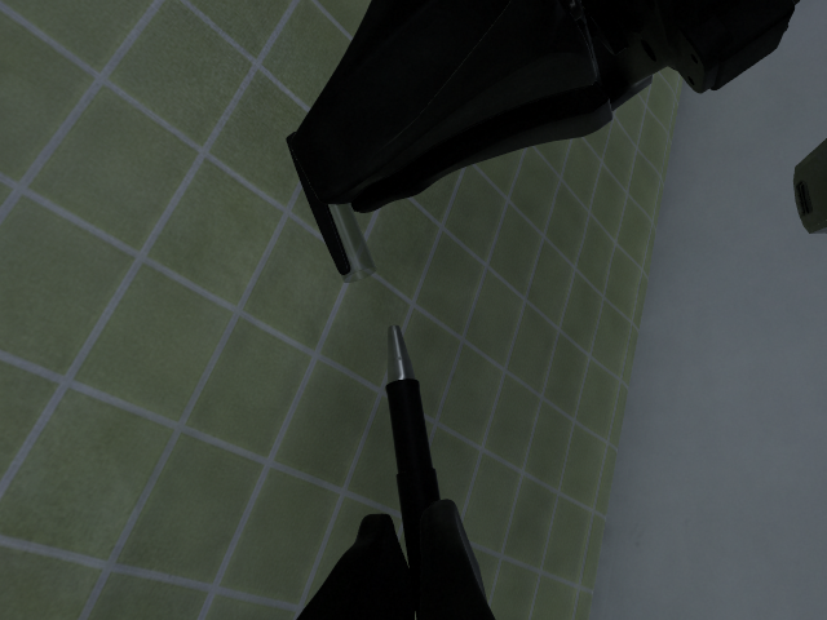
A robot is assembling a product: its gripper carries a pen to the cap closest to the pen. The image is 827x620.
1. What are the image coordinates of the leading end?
(393, 326)
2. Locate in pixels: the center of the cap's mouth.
(360, 275)
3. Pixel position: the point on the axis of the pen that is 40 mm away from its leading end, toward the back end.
(417, 486)
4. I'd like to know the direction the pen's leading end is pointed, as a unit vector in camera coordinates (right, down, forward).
[-0.15, -0.91, 0.39]
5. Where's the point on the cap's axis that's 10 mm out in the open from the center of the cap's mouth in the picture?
(373, 309)
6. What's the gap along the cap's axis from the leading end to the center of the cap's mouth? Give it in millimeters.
17.2 mm
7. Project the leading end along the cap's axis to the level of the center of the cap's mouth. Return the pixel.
(369, 267)
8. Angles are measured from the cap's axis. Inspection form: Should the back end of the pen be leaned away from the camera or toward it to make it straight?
The back end should be leaned 14° away from the camera.
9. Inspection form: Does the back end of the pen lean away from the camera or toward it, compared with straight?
The back end leans 14° toward the camera.
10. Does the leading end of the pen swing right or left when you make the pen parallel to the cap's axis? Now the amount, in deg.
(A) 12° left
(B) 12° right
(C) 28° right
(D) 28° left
A
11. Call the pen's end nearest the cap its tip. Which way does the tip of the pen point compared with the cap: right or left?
Right
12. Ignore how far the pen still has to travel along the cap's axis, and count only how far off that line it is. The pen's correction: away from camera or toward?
Away from the camera.
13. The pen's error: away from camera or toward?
Toward the camera.
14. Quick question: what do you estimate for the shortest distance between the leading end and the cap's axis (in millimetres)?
5.5 mm
